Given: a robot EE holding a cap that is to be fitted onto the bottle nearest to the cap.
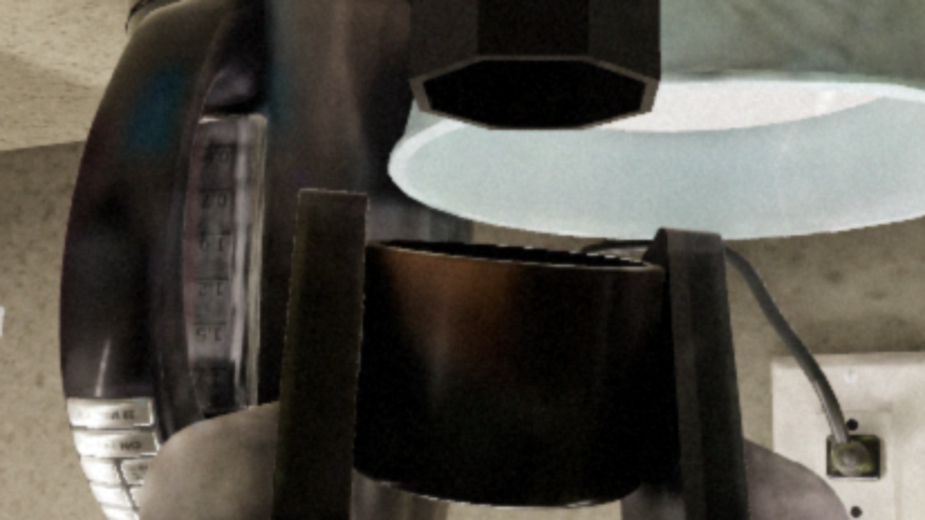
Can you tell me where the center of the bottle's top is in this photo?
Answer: (534, 97)
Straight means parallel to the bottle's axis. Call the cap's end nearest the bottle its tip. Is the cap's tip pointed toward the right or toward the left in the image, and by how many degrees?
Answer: Toward the right, 5°
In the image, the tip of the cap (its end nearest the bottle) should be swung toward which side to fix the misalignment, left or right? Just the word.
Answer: left
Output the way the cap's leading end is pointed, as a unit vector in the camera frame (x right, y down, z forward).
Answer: [0.10, -0.99, -0.05]
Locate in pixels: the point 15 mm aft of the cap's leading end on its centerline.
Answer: (500, 384)
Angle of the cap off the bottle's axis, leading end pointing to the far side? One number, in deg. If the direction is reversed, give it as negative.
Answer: -14
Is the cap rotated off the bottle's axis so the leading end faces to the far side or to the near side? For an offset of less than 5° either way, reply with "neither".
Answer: near side
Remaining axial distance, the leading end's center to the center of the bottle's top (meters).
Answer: 0.0160 m
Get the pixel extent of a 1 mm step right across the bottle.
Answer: 9.2
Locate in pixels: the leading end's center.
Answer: (513, 250)
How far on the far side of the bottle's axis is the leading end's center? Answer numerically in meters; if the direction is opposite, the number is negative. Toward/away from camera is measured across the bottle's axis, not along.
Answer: 0.0057
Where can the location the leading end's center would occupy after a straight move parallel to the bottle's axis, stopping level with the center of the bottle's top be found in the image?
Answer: (515, 112)
